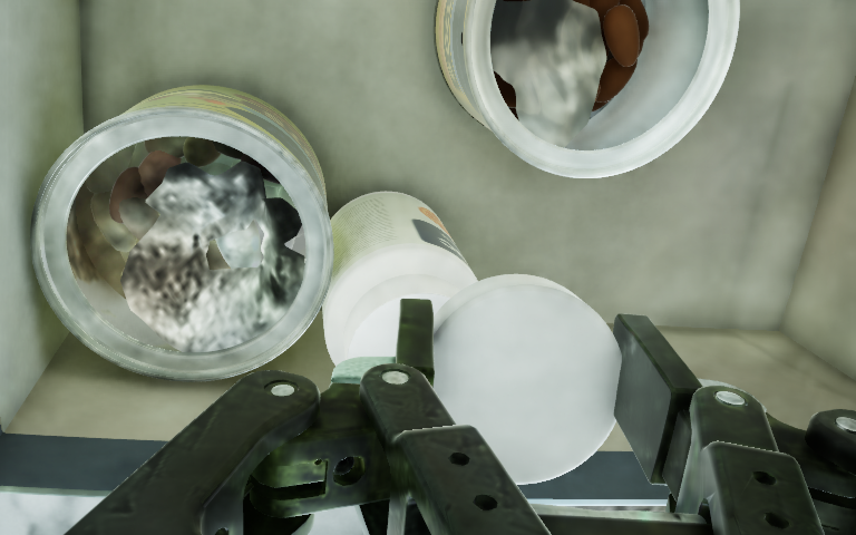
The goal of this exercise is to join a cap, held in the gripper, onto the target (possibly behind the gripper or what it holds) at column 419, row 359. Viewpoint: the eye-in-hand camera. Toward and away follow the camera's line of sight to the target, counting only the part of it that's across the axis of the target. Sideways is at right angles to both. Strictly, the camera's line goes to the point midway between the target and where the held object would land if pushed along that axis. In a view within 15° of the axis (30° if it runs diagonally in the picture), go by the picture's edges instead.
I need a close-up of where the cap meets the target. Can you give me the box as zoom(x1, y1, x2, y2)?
zoom(260, 85, 710, 535)
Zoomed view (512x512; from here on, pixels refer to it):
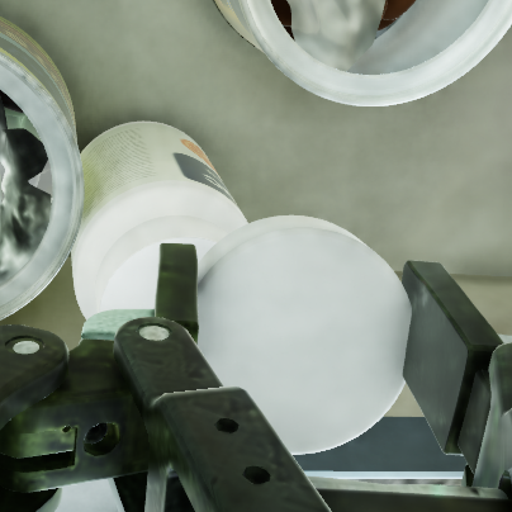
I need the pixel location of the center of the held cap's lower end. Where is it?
(287, 321)
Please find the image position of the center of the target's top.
(181, 312)
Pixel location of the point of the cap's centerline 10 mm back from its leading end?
(294, 336)
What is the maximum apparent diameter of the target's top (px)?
166
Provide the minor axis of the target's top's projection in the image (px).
144
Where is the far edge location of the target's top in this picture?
(211, 376)
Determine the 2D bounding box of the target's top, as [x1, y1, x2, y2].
[99, 238, 261, 382]
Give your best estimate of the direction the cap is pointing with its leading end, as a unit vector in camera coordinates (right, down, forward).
[-0.04, -0.15, 0.99]
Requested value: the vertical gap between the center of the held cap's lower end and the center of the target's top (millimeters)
27.5
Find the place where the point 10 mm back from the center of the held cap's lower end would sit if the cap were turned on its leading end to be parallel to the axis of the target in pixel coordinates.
(300, 345)
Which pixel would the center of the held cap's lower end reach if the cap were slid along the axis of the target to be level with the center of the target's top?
(256, 268)
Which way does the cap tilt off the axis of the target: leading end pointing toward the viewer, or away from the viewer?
Away
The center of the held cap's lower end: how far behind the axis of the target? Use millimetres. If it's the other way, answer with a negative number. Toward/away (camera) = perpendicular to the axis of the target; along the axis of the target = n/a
-2.6
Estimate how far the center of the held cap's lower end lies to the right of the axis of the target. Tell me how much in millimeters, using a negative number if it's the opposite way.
21.4
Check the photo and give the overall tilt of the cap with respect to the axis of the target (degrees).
14
